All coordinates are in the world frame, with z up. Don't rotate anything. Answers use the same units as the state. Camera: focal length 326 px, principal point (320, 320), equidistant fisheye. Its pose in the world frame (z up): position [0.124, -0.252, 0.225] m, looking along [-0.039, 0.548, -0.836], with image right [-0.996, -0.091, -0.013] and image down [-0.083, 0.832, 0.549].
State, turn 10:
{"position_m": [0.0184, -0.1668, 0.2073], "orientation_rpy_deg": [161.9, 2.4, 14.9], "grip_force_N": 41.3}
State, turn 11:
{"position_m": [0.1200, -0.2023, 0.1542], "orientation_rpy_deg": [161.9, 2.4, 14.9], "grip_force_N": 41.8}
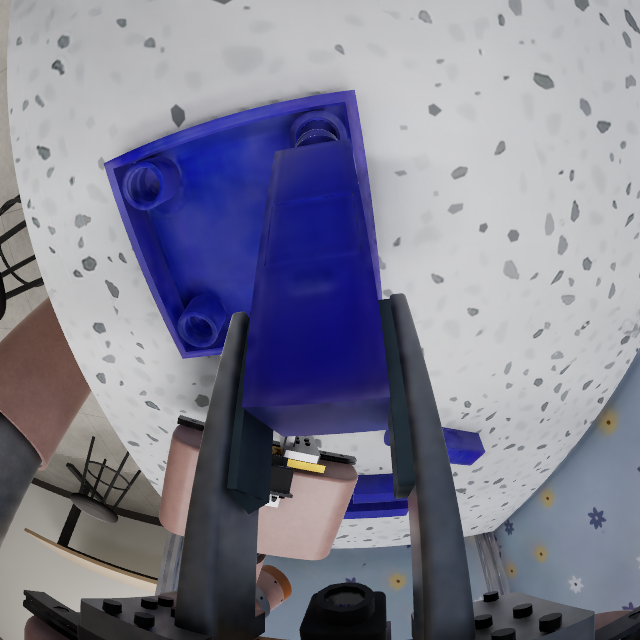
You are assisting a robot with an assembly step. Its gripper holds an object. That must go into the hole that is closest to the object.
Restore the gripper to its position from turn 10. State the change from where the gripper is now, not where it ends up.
[-0.1016, 0.0355, 0.0531]
